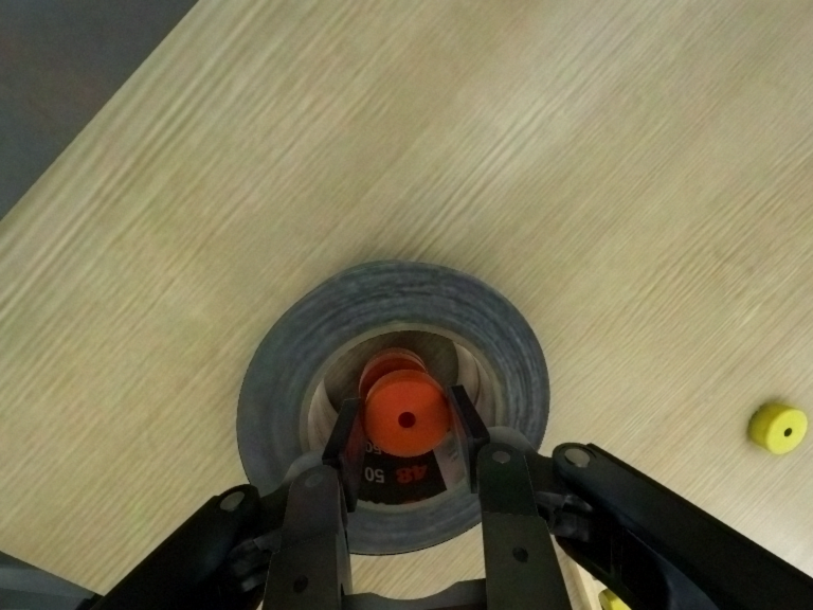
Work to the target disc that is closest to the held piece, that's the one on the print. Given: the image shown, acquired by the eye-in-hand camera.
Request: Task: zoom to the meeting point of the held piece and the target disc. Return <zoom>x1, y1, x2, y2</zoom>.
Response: <zoom>320, 340, 470, 490</zoom>
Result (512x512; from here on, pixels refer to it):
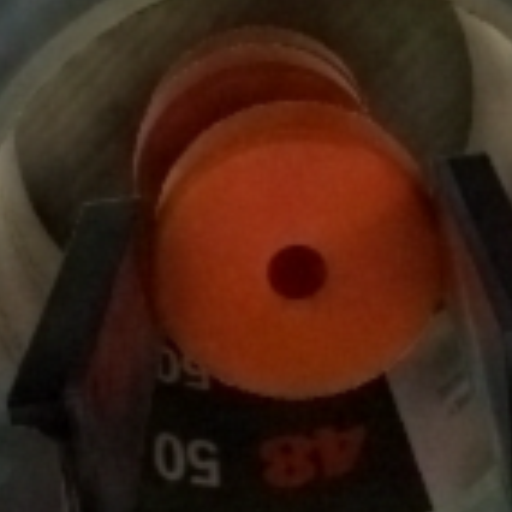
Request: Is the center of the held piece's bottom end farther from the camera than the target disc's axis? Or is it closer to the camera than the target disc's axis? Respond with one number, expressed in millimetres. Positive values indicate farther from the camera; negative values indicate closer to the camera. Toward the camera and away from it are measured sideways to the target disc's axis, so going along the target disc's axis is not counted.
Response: 0.8
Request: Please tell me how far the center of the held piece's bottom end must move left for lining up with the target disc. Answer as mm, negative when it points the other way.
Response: 2.8
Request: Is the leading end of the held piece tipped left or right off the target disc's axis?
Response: Right
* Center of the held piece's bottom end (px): (295, 226)
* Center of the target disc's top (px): (262, 184)
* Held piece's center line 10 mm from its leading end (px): (296, 271)
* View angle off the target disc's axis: 29°
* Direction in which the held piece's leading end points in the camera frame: [-0.02, -0.19, 0.98]
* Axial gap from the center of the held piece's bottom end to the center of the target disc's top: 11.9 mm
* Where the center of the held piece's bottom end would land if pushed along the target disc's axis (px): (282, 183)
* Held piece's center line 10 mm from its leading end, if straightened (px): (307, 269)
